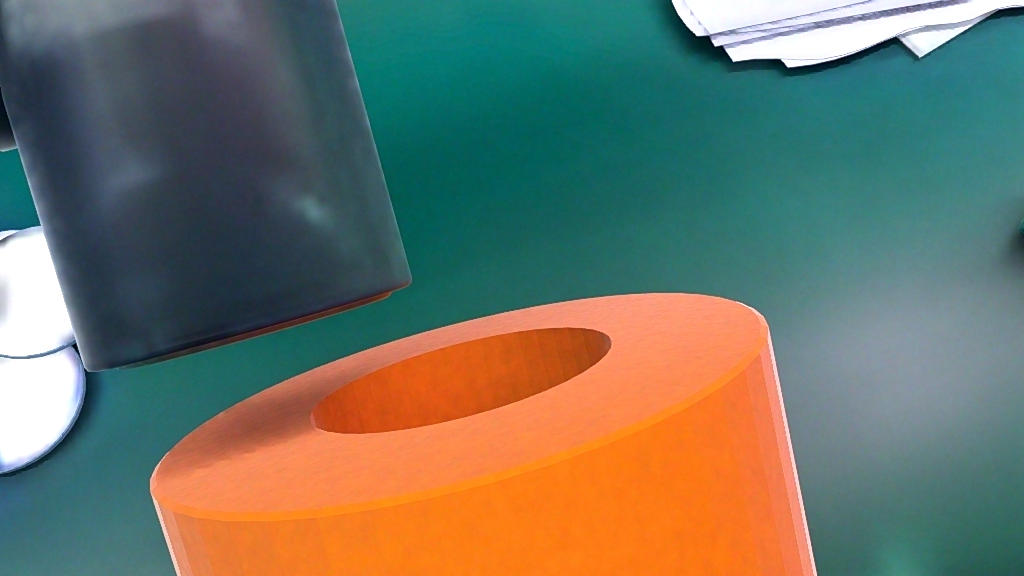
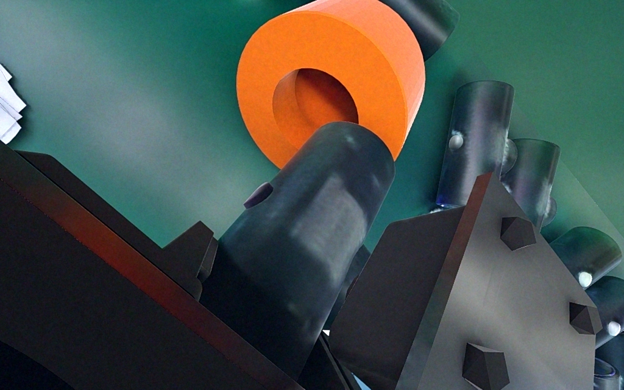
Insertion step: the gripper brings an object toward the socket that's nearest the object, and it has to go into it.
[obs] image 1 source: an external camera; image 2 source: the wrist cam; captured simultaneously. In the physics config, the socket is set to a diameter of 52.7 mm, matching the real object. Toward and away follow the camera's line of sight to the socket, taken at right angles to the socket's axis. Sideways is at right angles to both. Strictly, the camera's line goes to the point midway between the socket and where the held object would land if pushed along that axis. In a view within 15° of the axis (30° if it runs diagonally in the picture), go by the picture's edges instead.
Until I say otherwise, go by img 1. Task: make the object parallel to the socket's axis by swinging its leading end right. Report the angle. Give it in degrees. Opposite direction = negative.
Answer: 0
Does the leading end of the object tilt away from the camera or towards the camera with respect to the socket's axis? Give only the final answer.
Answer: towards
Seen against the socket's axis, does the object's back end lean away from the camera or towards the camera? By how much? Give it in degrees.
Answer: away, 5°
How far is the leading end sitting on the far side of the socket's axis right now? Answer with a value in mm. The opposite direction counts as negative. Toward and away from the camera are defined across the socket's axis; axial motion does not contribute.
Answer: -11
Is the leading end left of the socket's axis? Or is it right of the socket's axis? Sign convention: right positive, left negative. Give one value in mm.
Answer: -29
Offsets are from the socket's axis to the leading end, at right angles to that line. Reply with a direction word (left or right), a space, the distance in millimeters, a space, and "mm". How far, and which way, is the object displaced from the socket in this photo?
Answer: left 29 mm
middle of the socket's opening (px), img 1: (461, 373)
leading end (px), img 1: (261, 330)
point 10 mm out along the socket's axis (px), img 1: (447, 318)
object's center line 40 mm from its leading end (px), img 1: (186, 68)
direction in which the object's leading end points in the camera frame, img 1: [0.26, 0.96, 0.06]
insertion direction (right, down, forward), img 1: [0.23, 0.96, 0.14]
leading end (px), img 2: (350, 161)
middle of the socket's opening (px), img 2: (313, 116)
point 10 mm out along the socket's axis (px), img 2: (305, 124)
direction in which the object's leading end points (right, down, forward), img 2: [0.46, -0.64, 0.61]
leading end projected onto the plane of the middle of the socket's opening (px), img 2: (360, 144)
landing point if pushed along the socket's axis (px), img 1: (293, 439)
